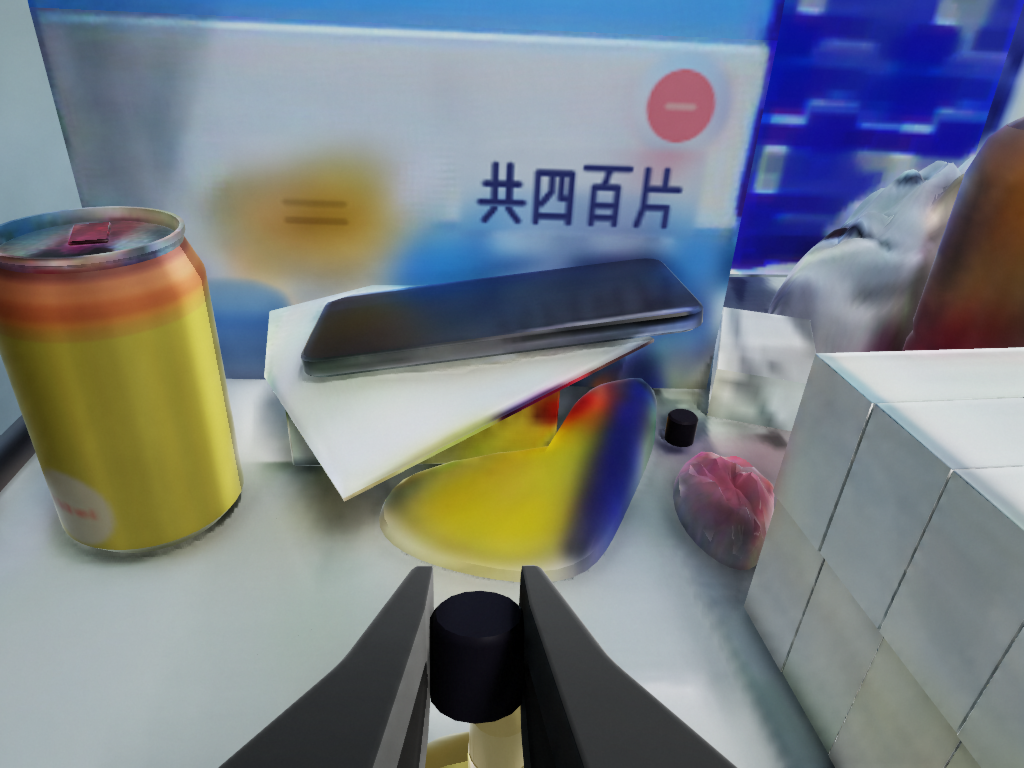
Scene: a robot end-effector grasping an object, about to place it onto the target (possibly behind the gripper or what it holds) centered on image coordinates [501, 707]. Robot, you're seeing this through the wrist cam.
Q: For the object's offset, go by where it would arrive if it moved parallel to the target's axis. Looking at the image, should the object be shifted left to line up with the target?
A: No

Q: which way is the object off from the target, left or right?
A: left

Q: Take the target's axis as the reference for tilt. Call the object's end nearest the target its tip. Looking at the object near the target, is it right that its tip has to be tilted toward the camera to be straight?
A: No

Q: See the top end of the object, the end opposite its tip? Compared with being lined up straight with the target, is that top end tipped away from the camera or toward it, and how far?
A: Away from the camera, 16 degrees.

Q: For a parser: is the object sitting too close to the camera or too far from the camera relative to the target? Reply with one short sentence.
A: It is too close to the camera.

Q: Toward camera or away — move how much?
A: 9.2 mm away from the camera.
